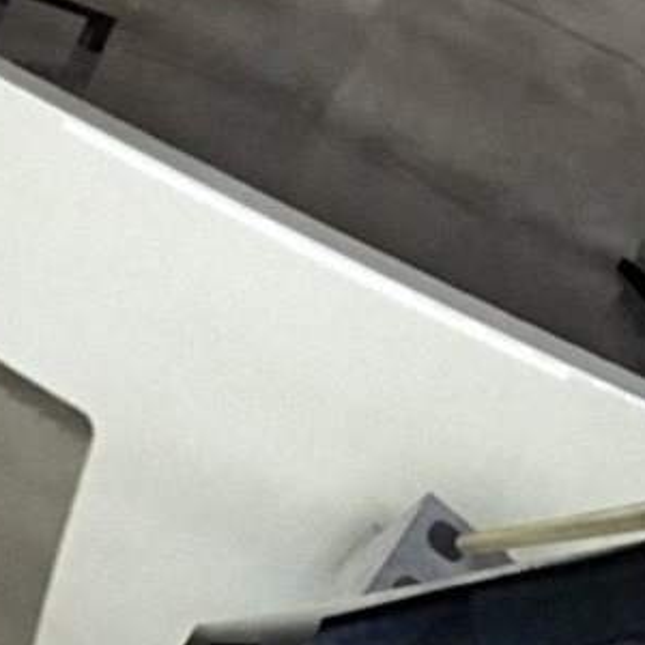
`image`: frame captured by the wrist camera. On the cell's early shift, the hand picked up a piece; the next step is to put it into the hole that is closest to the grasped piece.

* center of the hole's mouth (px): [447, 540]
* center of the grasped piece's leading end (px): [463, 544]
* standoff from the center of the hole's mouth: 2.4 mm
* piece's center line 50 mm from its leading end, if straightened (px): [587, 448]
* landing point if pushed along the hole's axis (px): [458, 548]
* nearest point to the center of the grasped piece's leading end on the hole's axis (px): [452, 536]
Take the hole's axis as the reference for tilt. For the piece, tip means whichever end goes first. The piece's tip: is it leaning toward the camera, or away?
away
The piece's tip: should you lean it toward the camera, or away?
toward
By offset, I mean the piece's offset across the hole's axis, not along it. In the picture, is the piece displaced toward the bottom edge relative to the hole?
Yes
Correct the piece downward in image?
No
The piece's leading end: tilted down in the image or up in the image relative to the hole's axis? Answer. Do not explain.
up
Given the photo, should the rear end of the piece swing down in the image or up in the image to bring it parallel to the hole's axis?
up
